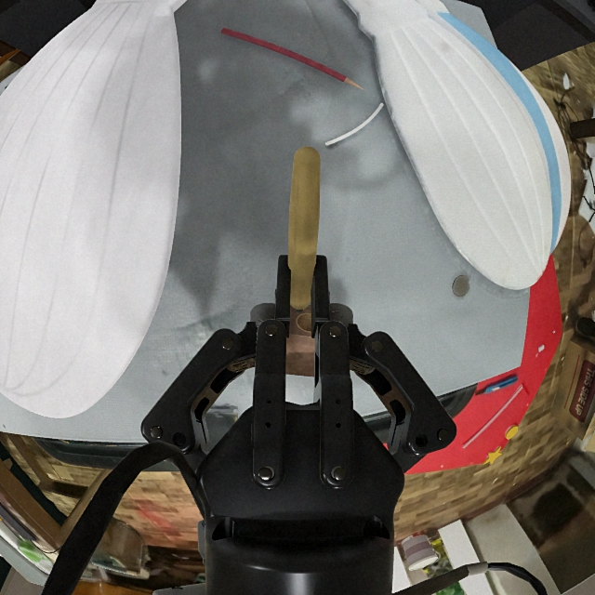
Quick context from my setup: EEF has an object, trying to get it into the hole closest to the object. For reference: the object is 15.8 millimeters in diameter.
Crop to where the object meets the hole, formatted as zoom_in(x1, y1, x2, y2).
zoom_in(250, 250, 370, 370)
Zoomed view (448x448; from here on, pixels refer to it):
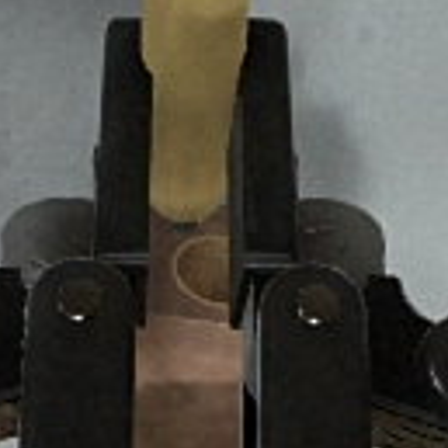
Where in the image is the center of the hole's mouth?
[220, 270]
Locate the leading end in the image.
[183, 229]
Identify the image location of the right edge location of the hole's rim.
[264, 281]
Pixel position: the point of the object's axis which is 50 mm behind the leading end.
[189, 98]
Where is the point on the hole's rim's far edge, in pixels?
[227, 240]
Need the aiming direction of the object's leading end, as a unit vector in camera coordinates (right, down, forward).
[-0.01, 0.42, 0.91]
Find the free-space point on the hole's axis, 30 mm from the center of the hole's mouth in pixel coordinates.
[253, 152]
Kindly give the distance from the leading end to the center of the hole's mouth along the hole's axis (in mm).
10 mm
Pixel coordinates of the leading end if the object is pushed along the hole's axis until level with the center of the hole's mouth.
[174, 264]
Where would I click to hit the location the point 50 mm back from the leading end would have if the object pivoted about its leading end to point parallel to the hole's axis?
[236, 1]
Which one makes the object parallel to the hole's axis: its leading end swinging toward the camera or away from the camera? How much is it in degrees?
toward, 25°
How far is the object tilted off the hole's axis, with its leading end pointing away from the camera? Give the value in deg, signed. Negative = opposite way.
25
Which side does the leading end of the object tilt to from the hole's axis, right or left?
right
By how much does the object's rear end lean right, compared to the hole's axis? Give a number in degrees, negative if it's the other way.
-3
